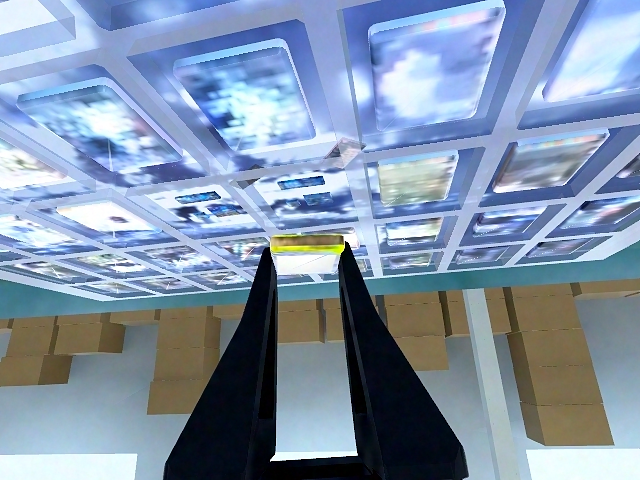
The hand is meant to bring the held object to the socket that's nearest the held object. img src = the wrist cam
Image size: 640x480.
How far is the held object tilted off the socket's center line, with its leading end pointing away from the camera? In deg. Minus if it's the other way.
2

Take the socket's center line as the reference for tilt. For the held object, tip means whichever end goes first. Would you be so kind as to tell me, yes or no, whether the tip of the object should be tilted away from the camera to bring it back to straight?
No

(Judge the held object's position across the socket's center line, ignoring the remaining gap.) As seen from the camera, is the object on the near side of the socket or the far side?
far

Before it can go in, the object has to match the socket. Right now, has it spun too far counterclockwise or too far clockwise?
clockwise

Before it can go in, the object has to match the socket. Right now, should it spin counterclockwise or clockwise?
counterclockwise

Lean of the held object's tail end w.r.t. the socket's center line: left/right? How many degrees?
Right, 1°
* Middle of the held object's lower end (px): (306,249)
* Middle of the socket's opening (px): (305,203)
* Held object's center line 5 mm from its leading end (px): (306,261)
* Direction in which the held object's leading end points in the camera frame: [-0.05, -0.93, 0.37]
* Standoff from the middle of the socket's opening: 15.8 mm
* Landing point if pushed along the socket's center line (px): (305,213)
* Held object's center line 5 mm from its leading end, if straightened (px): (306,262)
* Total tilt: 2°
